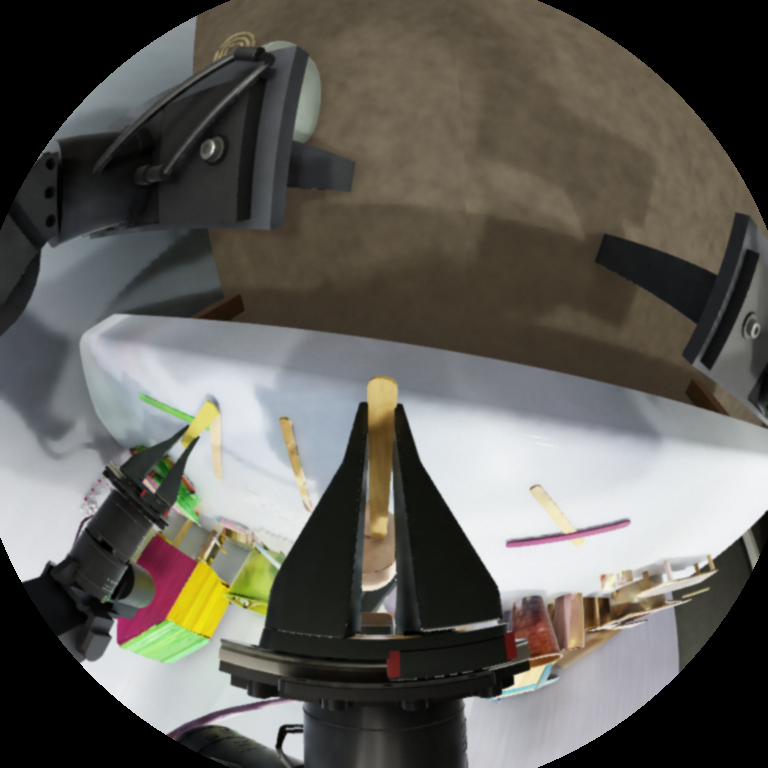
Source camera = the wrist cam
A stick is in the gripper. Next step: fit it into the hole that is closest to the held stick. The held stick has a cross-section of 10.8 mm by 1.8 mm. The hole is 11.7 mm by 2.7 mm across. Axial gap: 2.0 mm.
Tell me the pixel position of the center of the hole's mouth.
(366, 536)
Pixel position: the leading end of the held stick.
(378, 539)
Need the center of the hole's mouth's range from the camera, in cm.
21.5 cm
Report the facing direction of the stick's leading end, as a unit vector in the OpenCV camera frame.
[-0.03, 0.81, 0.59]
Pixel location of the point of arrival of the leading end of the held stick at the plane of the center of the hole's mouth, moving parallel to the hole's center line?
(378, 540)
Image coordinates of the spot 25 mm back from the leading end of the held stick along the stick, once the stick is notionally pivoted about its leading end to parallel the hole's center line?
(379, 524)
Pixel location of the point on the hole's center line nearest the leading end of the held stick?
(366, 535)
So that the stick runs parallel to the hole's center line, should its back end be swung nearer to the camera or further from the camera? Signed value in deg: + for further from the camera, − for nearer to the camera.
0
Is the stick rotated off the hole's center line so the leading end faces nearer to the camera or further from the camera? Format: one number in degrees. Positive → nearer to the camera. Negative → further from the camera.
0
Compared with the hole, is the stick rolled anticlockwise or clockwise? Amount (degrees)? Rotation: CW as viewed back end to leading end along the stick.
5 degrees anticlockwise
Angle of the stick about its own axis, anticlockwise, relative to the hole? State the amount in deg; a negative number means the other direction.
5
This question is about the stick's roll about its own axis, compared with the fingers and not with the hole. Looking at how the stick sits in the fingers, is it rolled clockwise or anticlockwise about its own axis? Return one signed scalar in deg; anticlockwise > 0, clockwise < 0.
-11
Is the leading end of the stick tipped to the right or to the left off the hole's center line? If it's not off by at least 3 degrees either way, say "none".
none
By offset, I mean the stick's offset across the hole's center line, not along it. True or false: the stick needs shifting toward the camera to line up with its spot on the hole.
False
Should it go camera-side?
No.
